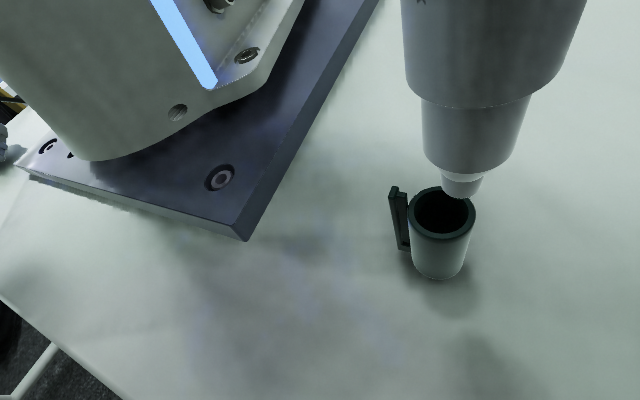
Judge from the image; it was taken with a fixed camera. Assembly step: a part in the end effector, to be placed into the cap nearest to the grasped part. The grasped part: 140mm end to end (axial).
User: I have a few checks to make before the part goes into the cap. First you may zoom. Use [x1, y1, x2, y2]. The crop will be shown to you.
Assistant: [310, 20, 640, 350]
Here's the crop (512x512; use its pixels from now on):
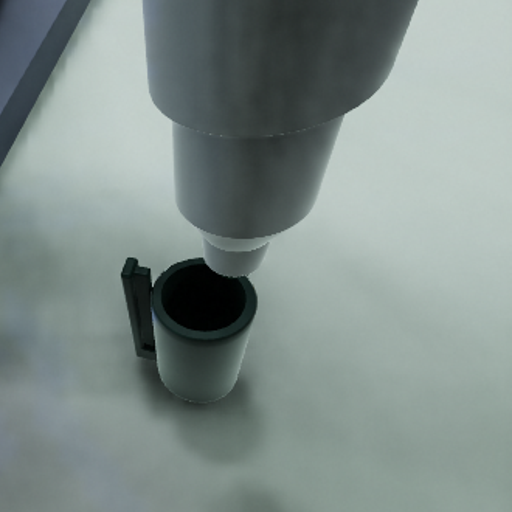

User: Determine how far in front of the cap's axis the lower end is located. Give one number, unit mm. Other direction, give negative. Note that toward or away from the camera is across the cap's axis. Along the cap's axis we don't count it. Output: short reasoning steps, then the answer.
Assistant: Lower end at (230, 272), cap at (202, 296)
Gap along the axis ≈ 17.5 mm
Pushed straight in, it lands at (222, 330)
Its miss has a component of 32.1 px toward the viewer
Scale that way ≈ 5.06 px/mm
Offset = 32.1 / 5.06 = 6.3 mm
=> 6.3

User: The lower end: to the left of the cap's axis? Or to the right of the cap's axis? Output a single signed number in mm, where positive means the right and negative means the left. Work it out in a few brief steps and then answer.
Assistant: Lower end at (230, 272), cap at (202, 296)
Gap along the axis ≈ 17.5 mm
Pushed straight in, it lands at (222, 330)
Its miss has a component of 23.5 px to the right
Scale that way ≈ 6.37 px/mm
Offset = 23.5 / 6.37 = 3.7 mm
=> 3.7

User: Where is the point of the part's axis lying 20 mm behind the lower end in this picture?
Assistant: (246, 160)

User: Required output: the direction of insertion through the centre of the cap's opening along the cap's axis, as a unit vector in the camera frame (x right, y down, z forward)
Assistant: [0.31, 0.55, 0.78]

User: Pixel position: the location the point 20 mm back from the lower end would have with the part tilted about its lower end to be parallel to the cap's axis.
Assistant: (246, 161)
